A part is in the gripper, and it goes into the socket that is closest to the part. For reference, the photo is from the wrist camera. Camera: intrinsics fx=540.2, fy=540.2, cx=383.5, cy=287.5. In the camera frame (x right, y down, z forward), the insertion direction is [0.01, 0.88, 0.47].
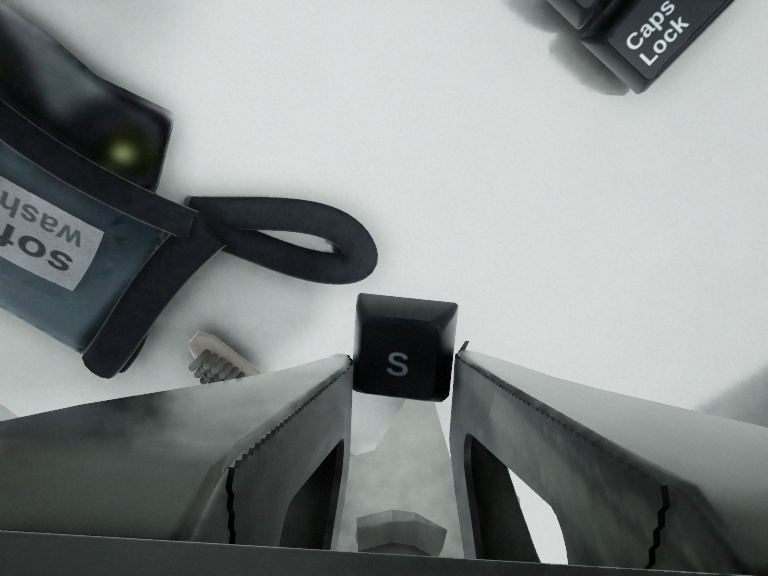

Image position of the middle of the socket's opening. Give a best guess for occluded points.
(399, 536)
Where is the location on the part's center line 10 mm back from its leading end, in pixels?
(402, 345)
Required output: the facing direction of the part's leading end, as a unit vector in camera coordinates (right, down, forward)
[-0.07, 0.97, 0.23]
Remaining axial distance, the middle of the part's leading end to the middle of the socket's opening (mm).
34.5 mm
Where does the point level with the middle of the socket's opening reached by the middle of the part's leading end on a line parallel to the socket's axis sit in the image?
(396, 528)
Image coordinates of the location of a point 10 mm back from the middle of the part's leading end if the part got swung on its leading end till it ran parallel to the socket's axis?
(398, 352)
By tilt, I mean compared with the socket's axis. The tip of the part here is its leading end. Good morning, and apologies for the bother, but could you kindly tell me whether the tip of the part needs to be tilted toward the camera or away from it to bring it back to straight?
Away
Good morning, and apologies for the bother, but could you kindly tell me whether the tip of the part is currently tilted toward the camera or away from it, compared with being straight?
Toward
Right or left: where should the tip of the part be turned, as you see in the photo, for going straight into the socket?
right
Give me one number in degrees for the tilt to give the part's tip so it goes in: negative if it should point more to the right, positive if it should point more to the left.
-4°
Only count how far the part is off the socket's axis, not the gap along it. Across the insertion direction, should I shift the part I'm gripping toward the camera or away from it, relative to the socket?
I should shift it toward the camera.
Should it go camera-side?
Yes.
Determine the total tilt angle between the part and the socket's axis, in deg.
15
